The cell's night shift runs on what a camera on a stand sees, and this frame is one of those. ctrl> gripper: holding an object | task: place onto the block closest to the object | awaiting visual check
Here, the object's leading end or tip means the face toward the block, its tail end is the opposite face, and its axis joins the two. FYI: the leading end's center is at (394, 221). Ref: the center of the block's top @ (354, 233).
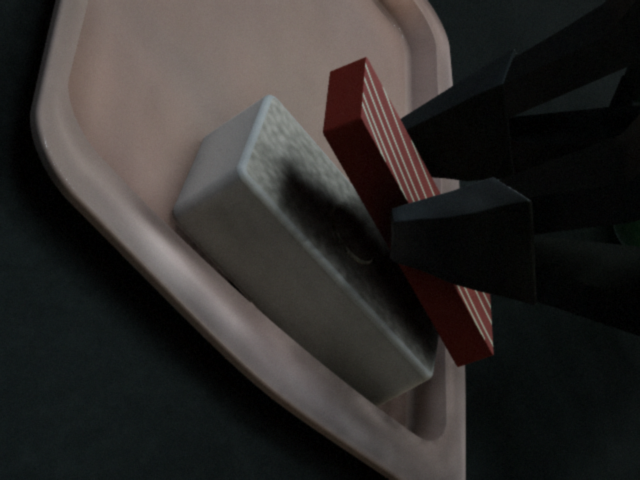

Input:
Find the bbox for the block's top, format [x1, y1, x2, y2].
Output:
[244, 88, 448, 380]
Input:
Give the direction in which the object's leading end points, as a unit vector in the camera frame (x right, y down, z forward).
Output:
[-0.90, 0.33, 0.30]
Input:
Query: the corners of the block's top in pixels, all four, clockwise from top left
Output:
(273, 88), (448, 289), (435, 380), (244, 168)
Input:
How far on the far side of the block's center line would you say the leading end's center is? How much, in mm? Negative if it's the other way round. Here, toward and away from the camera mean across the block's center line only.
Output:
-1.2
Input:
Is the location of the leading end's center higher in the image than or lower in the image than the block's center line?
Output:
lower
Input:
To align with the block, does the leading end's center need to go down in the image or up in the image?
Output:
up
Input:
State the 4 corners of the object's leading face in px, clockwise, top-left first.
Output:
(328, 68), (456, 296), (457, 368), (322, 133)
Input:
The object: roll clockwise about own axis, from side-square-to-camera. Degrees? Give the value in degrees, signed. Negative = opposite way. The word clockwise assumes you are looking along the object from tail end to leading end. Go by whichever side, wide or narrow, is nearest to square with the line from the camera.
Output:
-33
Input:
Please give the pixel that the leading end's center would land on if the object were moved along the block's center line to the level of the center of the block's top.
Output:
(357, 243)
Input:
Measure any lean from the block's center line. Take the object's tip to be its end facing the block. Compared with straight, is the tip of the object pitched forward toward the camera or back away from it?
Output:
The tip is pitched forward toward the camera.
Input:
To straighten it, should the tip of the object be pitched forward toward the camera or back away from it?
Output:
The tip should be pitched back away from the camera.
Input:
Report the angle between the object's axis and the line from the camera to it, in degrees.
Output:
75°
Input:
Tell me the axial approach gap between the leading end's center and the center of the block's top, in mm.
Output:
11.0 mm
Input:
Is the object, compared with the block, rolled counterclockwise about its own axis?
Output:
yes
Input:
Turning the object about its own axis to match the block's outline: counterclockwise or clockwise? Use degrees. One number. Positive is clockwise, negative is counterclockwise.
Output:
6
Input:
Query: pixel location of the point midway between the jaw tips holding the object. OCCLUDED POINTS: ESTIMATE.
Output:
(388, 202)
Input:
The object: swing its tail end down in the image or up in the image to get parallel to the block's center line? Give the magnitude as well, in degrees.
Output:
up, 10°
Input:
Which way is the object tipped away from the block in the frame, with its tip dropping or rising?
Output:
rising
